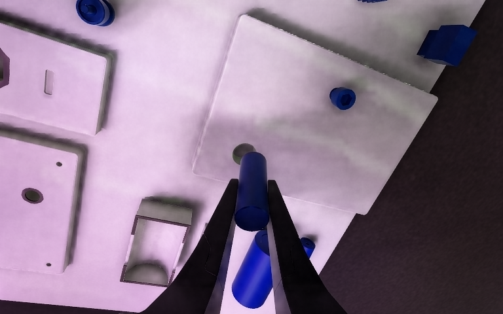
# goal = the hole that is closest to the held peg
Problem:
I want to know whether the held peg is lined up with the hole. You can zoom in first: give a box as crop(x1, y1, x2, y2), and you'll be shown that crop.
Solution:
crop(190, 90, 330, 230)
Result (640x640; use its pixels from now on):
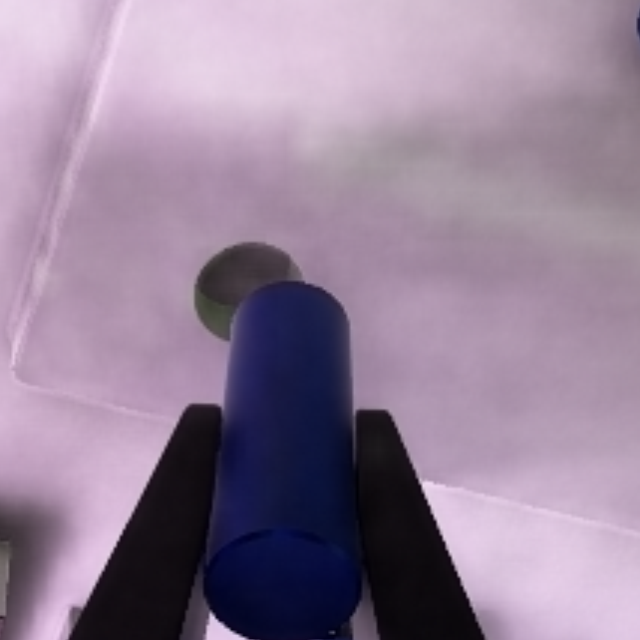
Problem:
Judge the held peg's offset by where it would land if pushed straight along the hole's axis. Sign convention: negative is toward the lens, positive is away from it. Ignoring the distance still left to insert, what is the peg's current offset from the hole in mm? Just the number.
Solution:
-3.3
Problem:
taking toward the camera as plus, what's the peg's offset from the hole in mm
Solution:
+3.3 mm
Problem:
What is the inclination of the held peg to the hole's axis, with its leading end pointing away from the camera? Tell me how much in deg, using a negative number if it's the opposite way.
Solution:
-3
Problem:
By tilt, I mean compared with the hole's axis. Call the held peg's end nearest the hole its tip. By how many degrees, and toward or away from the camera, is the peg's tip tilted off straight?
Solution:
3 degrees, toward the camera.
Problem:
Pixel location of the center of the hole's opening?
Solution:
(250, 294)
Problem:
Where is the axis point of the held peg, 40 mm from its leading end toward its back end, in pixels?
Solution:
(284, 531)
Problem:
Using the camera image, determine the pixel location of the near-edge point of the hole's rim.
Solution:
(233, 246)
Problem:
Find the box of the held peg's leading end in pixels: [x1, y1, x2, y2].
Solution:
[231, 278, 350, 379]
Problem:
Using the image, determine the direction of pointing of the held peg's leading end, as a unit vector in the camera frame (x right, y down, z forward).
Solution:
[0.02, -0.52, 0.85]
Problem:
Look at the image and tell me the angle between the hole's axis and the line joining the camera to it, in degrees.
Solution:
26°
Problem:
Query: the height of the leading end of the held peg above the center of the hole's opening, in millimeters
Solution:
21.4 mm
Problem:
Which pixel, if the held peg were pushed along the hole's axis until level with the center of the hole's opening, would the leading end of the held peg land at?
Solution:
(269, 267)
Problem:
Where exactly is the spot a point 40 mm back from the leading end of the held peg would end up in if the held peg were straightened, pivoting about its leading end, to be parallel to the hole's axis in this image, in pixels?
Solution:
(349, 497)
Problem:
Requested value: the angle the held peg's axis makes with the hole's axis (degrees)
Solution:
12°
